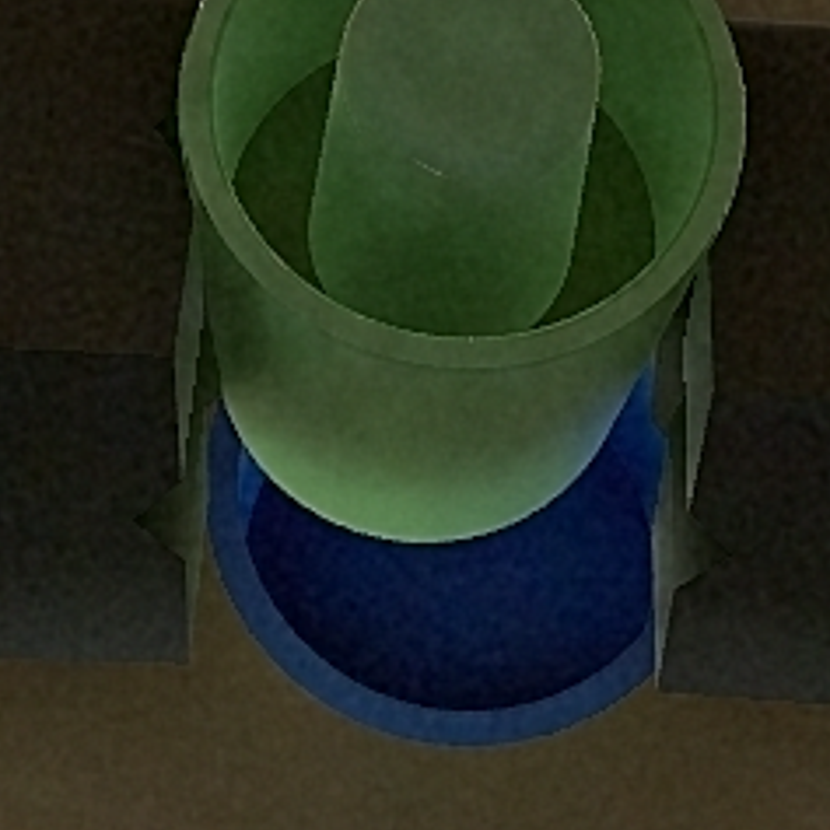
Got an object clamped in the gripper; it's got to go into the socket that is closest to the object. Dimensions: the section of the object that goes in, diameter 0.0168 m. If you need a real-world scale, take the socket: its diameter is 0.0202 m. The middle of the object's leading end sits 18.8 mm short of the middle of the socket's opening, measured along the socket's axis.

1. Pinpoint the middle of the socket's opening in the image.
(467, 479)
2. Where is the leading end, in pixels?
(422, 340)
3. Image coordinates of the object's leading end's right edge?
(628, 345)
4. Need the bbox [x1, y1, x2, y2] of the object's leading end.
[215, 148, 628, 544]
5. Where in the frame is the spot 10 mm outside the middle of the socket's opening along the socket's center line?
(481, 417)
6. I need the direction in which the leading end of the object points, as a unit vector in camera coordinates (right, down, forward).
[-0.08, 0.42, 0.91]
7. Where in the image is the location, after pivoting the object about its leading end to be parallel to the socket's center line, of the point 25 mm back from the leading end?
(455, 93)
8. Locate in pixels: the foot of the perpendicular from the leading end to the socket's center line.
(495, 354)
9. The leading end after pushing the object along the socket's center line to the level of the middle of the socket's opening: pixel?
(404, 467)
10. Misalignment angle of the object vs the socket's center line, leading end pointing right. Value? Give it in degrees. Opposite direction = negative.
-1
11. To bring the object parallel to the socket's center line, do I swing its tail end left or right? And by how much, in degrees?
Left, 1°
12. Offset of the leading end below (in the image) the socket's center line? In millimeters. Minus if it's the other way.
-0.5
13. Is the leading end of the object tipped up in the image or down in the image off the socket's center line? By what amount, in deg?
Down, 1°
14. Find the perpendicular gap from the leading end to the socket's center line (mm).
2.8 mm
